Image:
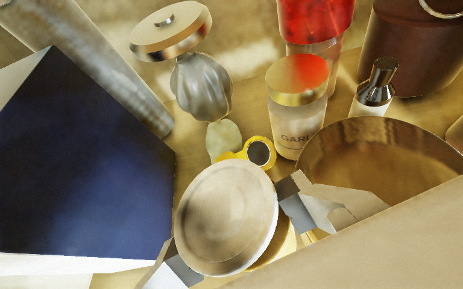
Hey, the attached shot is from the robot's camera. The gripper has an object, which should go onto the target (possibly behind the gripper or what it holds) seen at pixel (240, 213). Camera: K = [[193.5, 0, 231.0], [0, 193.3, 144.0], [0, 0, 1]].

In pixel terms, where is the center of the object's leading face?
[224, 210]

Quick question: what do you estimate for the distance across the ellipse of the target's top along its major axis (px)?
102

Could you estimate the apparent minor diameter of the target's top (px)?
94

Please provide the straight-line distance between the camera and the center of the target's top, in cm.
10.3 cm

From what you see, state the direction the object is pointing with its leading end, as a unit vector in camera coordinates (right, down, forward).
[0.47, 0.58, 0.67]

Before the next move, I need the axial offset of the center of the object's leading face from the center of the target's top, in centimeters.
1.4

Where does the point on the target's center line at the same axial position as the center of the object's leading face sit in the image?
[231, 206]

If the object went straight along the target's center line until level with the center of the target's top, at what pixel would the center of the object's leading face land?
[233, 217]

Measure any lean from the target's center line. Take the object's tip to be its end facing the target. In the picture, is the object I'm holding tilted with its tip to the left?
No

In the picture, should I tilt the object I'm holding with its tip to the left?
Yes

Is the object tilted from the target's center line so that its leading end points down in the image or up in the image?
Down

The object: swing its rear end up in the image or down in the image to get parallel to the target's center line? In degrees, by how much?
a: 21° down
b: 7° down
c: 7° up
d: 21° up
b

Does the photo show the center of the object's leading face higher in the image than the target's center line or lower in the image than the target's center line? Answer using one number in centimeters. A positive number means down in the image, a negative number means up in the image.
0.1

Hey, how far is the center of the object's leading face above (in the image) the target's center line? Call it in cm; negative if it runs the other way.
-0.1
